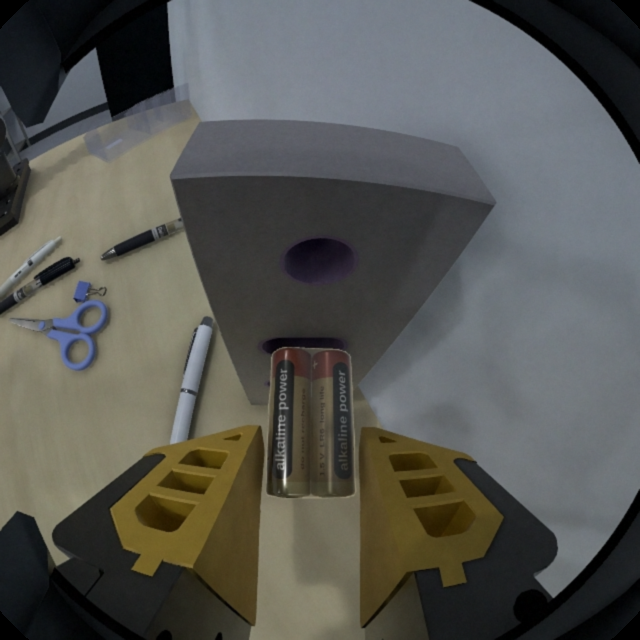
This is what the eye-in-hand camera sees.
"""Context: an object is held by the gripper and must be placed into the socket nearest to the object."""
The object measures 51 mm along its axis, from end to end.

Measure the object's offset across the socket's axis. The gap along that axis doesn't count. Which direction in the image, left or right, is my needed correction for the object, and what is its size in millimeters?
Left, 3 mm
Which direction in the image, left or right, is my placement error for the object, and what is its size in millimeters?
Right, 3 mm
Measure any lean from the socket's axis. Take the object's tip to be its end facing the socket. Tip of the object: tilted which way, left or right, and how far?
3.3° to the right
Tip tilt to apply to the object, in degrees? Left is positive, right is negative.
+3.3°
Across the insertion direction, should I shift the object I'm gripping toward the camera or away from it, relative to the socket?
I should shift it away from the camera.
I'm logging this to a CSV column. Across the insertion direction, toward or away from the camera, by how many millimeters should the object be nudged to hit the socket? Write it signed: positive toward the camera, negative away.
-4
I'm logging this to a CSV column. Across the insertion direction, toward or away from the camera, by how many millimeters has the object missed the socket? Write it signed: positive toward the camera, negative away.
4
